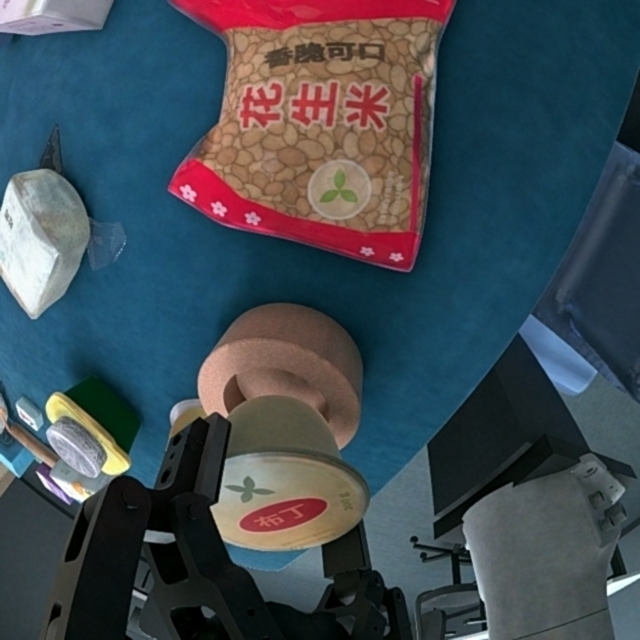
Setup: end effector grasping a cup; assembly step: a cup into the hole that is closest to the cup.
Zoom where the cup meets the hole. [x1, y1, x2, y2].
[100, 280, 370, 550]
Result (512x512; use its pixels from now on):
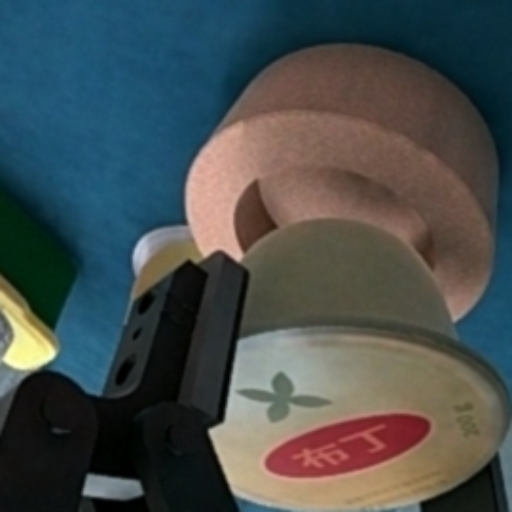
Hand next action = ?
Tilt the cup's back end 12° left and 9° away from the camera, pivoting on its leading end. Shift the cup 4.4 mm left and 4.0 mm away from the camera. Then slide it straight in.
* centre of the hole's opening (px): (331, 248)
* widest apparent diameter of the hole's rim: 208 px
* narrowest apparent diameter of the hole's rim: 140 px
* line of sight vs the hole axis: 47°
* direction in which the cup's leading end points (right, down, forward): [-0.12, -0.40, 0.91]
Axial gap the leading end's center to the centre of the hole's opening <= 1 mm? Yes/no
no
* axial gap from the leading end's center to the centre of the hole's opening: 19.0 mm
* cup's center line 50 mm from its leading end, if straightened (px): (281, 447)
